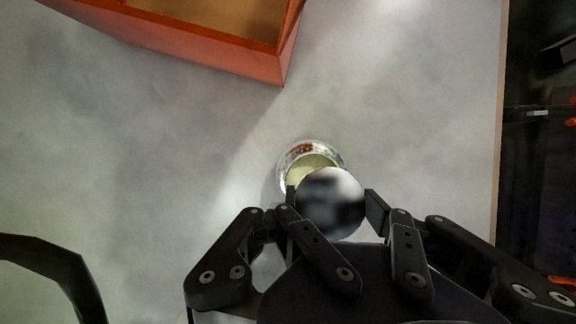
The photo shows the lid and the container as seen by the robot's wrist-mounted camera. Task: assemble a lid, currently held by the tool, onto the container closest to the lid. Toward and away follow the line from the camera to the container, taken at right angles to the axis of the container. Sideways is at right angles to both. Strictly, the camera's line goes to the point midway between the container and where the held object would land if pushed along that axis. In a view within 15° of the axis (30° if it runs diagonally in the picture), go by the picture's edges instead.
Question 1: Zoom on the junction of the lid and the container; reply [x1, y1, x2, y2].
[250, 140, 420, 310]
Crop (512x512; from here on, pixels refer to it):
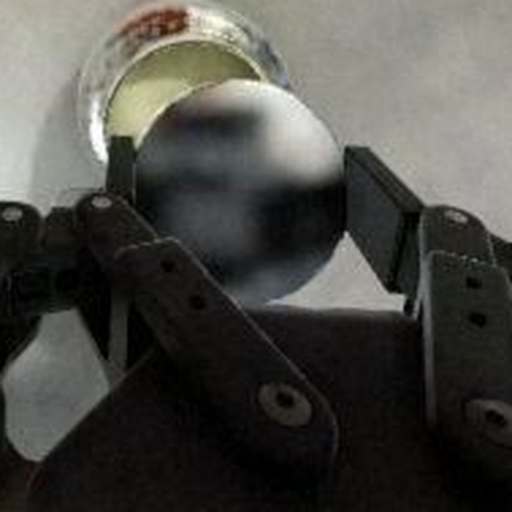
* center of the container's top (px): [194, 131]
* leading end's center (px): [231, 185]
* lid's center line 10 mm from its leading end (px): [237, 190]
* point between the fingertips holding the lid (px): [232, 163]
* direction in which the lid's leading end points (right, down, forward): [0.02, 0.07, 1.00]
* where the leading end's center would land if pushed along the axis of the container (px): [224, 171]
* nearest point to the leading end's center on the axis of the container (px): [199, 142]
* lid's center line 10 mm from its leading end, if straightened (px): [237, 198]

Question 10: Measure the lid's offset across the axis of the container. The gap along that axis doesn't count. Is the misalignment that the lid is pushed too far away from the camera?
Yes

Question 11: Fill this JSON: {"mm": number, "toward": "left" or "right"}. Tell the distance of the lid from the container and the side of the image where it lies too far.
{"mm": 3, "toward": "right"}

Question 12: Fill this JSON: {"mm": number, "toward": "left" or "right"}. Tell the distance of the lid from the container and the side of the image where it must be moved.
{"mm": 3, "toward": "left"}

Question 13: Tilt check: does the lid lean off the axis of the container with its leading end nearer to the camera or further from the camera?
further
